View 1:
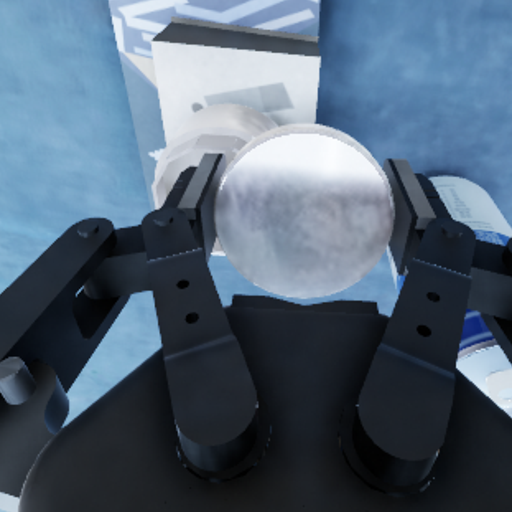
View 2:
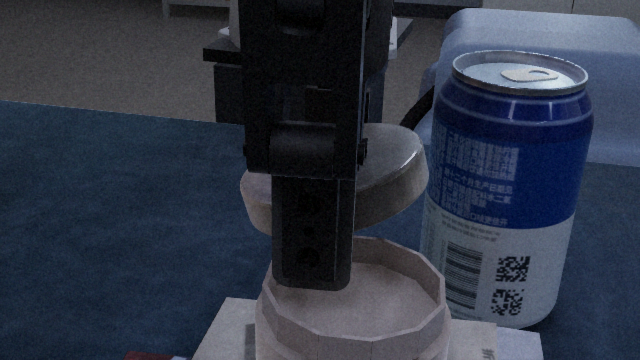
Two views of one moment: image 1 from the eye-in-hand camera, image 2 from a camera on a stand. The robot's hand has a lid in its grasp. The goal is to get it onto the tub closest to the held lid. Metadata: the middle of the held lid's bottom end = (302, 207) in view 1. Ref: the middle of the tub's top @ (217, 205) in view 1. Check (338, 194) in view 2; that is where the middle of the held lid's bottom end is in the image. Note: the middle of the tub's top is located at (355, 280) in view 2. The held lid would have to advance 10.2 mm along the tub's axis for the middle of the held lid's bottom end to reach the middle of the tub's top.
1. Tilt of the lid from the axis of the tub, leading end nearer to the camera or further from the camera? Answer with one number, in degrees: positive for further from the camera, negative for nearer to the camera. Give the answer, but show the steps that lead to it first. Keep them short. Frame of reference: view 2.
Leading end at (338, 194)
10 mm back along its center line: (331, 165)
If it were straight, that would be at (339, 165)
The difference has a component of 0.4 px further from the camera
At about 1.34 px/mm, that's 0.4 / 1.34 = 0.3 mm
Its rear end leans asin(0.3 / 10) = 2° that way, so its leading end points nearer to the camera
Final answer: -2

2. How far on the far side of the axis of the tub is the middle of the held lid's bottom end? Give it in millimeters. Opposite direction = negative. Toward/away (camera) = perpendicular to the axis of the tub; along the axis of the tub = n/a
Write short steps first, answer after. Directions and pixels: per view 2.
View 2: leading end at (338, 194), tub at (355, 280)
View 1: leading end at (302, 207), tub at (217, 205)
Let g be the gap along the axis, d the offset away from view 2's camera, and s the offset to the right in view 2
s ≈ -6.2 mm
In view 2 it looks 26.9 mm out along the axis: 0.83 g + 0.56 d + 0.01 s = 26.9
In view 1 it looks 28.0 mm across the axis (right is positive): 0.92 d + 0.39 s = 28.0
Solving: g = 10.2 mm, d = 33.1 mm
Final answer: 33.1

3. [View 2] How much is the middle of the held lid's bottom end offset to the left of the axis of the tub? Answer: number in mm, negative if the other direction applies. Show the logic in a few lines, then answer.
Leading end at (338, 194), tub at (355, 280)
Gap along the axis ≈ 10.2 mm
Pushed straight on, it lands at (337, 222)
Its miss has a component of 20.4 px to the left
Scale that way ≈ 3.3 px/mm
Offset = 20.4 / 3.3 = 6.2 mm
Final answer: 6.2

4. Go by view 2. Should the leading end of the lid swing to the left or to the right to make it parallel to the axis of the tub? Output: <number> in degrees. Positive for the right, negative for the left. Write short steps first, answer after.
Leading end at (338, 194)
10 mm back along its center line: (331, 165)
If it were straight, that would be at (339, 165)
The difference has a component of 8.5 px to the left
At about 3.2 px/mm, that's 8.5 / 3.2 = 2.7 mm
Its rear end leans asin(2.7 / 10) = 16° that way, so its leading end points to the right
Final answer: -16
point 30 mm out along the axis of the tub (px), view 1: (199, 257)
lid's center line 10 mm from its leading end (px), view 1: (302, 217)
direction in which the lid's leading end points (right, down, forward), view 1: [0.07, -0.30, 0.95]
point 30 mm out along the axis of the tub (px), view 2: (360, 185)
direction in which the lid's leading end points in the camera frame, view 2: [0.24, 0.89, 0.39]
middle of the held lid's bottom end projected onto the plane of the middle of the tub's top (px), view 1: (302, 191)

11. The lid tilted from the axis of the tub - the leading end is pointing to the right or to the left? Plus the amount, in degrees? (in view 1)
right, 2°

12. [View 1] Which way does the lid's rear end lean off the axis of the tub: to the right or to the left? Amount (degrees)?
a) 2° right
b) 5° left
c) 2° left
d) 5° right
c
